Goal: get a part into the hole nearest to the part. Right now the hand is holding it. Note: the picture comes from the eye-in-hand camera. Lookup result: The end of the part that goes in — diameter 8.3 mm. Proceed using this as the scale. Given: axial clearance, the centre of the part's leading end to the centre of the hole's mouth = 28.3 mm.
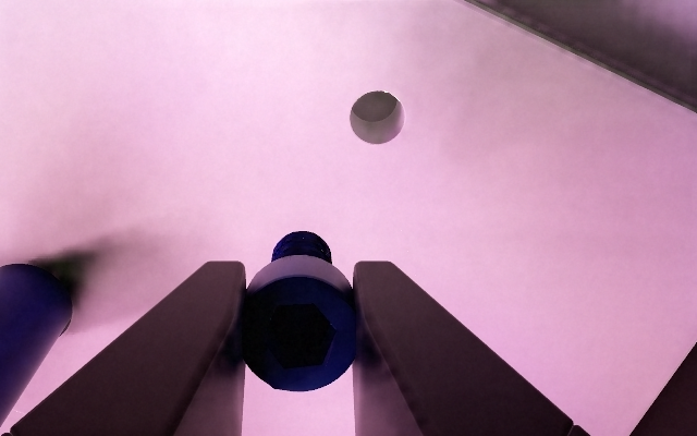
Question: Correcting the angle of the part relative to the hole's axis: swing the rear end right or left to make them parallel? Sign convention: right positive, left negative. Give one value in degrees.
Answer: -1
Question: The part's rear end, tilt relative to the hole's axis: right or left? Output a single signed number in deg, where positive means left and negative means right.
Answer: -1
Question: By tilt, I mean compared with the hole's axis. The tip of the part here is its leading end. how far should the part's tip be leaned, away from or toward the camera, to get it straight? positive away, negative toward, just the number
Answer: -10°
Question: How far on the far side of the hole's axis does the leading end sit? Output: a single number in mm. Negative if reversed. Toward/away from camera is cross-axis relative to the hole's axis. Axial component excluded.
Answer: 12.1
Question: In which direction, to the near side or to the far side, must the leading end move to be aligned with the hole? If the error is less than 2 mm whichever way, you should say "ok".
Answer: Near side
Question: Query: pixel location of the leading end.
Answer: x=302, y=258
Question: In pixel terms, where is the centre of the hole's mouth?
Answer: x=377, y=117
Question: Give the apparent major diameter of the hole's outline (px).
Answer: 54
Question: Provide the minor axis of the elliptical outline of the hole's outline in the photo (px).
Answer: 52
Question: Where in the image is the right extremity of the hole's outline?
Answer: x=404, y=116
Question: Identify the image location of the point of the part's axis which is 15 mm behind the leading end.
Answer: x=299, y=292
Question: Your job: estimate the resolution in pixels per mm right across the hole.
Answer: 6.0
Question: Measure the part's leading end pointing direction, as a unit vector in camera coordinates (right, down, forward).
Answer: [-0.04, -0.22, 0.97]
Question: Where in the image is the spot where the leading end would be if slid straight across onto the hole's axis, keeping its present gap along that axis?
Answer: x=389, y=172
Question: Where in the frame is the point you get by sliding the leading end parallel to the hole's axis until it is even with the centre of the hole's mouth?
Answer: x=307, y=188
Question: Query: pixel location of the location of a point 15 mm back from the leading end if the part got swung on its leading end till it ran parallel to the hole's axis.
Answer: x=297, y=311
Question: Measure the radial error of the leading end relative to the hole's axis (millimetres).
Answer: 17.3
